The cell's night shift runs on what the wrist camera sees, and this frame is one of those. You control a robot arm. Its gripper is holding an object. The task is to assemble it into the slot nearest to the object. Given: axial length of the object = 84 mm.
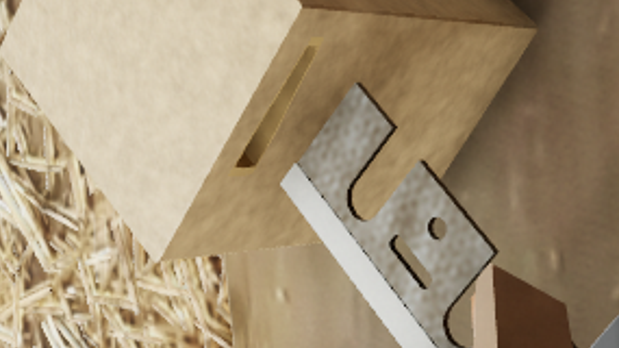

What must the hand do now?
Tilt the object's rear end 3 degrees to the right and 4 degrees toward the viewer, pivoting on its leading end. Move the object 2 mm to the left and 2 mm toward the viewer. Then slide it straight in.
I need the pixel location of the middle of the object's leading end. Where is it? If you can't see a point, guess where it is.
(320, 134)
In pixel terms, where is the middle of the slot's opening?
(278, 108)
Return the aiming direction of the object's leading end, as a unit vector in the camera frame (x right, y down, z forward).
[-0.60, -0.69, 0.41]
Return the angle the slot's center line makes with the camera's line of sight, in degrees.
56
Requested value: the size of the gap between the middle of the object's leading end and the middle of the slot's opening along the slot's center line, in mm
8
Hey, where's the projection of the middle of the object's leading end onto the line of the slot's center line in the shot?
(304, 138)
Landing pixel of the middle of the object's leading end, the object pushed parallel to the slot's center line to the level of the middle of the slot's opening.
(294, 105)
